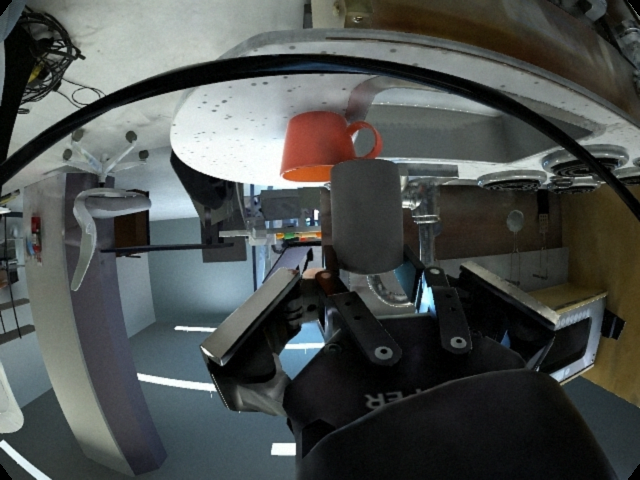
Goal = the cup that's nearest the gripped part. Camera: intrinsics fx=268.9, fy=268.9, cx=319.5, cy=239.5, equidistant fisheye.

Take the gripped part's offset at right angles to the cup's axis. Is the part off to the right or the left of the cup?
It's off to the right.
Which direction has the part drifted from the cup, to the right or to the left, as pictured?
It has drifted to the right.
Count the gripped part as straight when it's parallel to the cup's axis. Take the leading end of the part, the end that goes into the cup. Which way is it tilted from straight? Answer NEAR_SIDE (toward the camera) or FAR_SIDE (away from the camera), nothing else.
FAR_SIDE
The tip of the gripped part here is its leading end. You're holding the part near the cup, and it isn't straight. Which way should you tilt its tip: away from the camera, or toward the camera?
toward
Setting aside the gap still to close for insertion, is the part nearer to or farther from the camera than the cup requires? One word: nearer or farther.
nearer
